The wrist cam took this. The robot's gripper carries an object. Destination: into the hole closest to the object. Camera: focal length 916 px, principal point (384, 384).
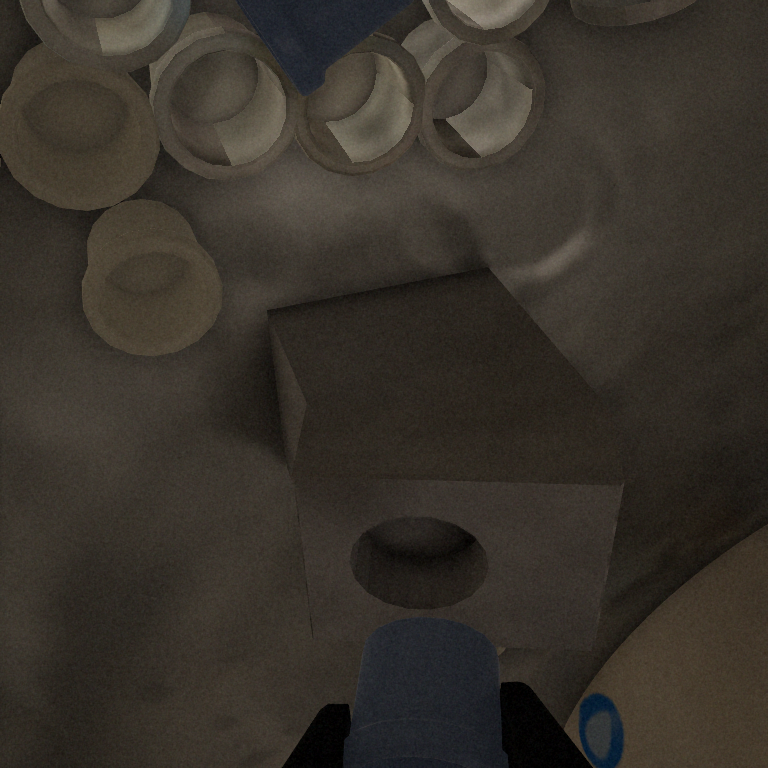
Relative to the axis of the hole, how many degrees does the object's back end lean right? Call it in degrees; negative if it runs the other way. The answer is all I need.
-1
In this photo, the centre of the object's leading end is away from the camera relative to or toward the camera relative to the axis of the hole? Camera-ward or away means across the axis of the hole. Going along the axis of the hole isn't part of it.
toward
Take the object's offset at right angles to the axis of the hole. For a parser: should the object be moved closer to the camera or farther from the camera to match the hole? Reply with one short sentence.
It should be moved farther from the camera.
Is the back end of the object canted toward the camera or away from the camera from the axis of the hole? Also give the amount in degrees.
away, 5°
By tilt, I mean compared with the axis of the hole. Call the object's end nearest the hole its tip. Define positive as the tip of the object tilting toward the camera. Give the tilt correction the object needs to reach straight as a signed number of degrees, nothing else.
-5
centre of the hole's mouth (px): (418, 565)
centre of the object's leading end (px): (430, 652)
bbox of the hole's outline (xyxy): [349, 516, 488, 609]
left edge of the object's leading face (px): (362, 647)
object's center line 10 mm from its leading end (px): (425, 730)
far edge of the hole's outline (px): (417, 609)
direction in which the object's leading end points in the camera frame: [0.09, -0.68, 0.73]
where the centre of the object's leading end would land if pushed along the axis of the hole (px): (435, 523)
